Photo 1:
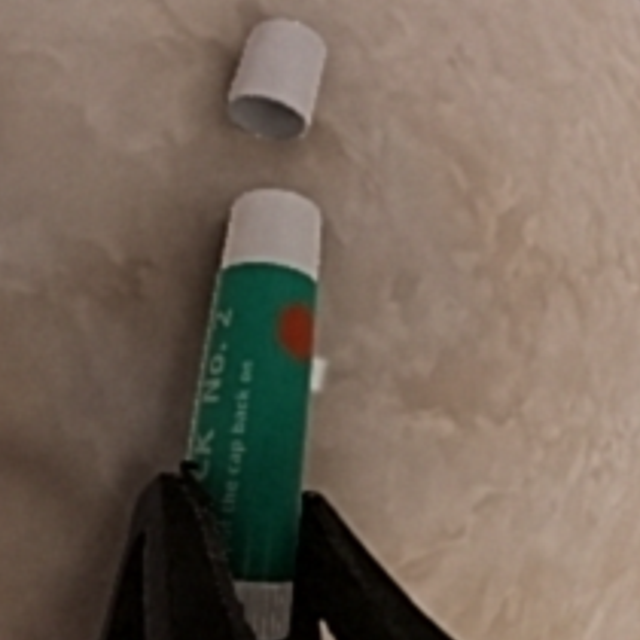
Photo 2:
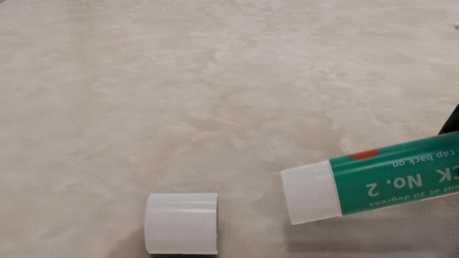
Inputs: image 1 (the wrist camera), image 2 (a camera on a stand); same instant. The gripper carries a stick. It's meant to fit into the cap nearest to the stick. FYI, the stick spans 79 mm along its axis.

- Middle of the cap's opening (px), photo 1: (266, 119)
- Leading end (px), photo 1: (276, 213)
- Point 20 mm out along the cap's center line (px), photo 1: (242, 199)
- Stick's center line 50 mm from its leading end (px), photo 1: (245, 465)
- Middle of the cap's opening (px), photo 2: (217, 223)
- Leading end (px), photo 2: (286, 197)
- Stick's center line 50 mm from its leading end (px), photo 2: (441, 165)
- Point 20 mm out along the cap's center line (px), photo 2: (279, 223)
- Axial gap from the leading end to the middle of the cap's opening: 22.3 mm
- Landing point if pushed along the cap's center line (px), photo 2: (217, 197)
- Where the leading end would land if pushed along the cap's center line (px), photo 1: (300, 120)
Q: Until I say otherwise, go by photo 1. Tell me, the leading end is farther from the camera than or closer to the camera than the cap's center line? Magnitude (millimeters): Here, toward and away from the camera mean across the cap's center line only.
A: Closer, 3.6 mm
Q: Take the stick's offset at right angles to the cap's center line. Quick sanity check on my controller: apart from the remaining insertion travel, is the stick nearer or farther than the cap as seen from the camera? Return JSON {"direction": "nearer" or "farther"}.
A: {"direction": "nearer"}
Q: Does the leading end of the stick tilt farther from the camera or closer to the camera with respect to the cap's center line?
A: Farther
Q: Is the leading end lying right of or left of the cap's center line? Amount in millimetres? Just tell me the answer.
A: Right, 7.5 mm
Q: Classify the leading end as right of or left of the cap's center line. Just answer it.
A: Right
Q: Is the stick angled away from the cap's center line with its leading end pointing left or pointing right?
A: Left
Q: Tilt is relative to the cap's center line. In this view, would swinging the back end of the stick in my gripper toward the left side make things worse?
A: No
